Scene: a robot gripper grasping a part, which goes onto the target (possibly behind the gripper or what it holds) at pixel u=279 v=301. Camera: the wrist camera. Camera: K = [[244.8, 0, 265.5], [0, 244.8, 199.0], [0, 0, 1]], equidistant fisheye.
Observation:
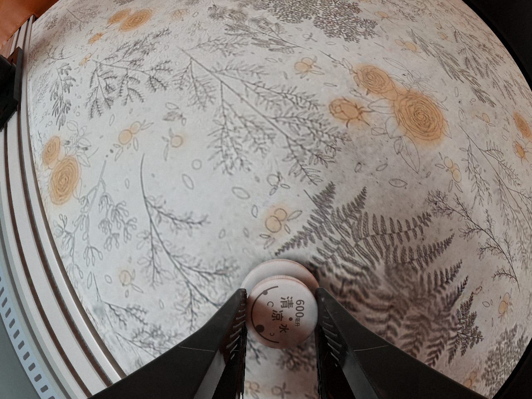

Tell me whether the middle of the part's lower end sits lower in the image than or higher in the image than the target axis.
lower
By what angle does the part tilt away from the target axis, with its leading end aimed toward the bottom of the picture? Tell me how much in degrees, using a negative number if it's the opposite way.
2
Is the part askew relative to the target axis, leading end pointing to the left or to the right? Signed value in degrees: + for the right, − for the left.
-1
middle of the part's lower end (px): x=280, y=308
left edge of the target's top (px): x=237, y=301
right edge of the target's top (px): x=322, y=300
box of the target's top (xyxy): [237, 260, 321, 340]
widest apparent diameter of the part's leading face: 68 px
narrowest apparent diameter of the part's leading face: 64 px
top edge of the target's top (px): x=279, y=260
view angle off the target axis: 10°
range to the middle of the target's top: 11.3 cm
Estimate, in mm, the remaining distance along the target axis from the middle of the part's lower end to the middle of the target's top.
Unclear from nearly end-on: roughly 3 to 15 mm. A side view would settle it.
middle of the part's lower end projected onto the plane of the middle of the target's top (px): x=280, y=305
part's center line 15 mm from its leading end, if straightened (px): x=280, y=316
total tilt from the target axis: 2°
